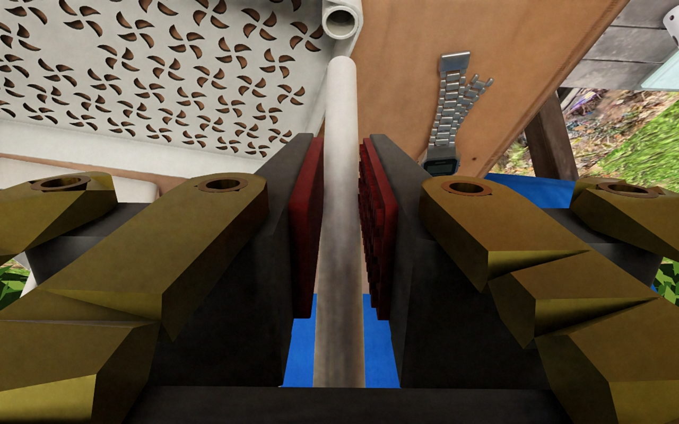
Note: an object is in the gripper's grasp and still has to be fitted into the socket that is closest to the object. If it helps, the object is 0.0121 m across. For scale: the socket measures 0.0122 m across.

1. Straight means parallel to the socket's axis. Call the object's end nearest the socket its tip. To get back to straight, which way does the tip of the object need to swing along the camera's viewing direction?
Toward the camera
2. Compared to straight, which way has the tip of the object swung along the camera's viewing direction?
Away from the camera
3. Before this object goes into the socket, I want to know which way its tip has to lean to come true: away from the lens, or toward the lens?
Toward the lens
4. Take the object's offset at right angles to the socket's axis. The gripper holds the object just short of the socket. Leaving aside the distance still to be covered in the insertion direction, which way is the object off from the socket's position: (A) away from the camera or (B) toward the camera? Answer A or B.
A
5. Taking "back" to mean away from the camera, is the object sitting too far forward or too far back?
too far back
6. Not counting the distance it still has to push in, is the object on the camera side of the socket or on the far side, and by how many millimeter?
On the far side, 5.8 mm.
